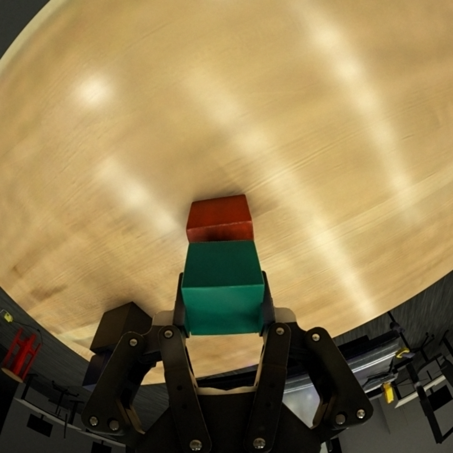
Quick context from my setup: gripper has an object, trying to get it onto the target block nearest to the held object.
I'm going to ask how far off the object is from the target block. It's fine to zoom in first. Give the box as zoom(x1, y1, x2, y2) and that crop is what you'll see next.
zoom(120, 180, 290, 350)
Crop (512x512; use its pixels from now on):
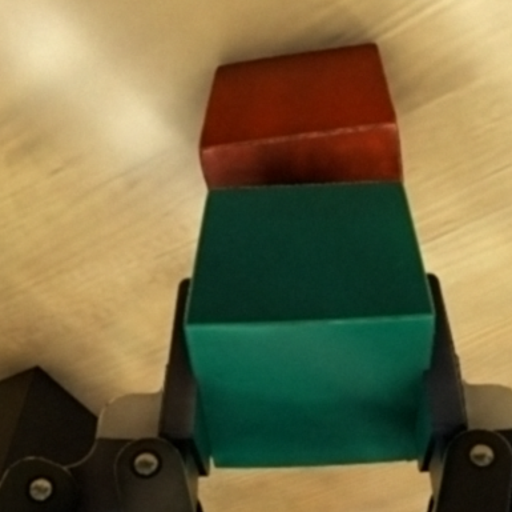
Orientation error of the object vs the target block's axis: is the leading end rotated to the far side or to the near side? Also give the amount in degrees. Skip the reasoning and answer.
1° to the far side
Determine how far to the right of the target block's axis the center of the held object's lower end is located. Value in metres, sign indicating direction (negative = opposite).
0.000
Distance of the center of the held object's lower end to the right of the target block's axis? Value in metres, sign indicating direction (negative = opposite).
0.000
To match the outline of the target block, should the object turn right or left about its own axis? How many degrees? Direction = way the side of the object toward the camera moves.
6° left
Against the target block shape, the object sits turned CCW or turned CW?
CW
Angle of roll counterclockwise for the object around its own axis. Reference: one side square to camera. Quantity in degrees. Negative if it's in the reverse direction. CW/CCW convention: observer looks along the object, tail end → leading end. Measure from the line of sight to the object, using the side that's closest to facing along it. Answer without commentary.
1
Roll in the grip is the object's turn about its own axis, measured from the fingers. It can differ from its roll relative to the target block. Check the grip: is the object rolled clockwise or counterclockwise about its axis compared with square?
Counterclockwise
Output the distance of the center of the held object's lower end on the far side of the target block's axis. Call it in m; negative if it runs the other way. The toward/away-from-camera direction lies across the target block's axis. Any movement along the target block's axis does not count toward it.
0.000
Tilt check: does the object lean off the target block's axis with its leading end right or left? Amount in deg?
0°
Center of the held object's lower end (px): (310, 262)
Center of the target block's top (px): (310, 218)
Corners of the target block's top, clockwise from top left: (194, 149), (399, 122), (413, 276), (236, 297)
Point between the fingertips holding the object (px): (310, 296)
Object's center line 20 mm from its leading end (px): (311, 319)
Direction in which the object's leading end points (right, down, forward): [-0.03, -0.49, 0.87]
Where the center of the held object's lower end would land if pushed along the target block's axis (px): (309, 217)
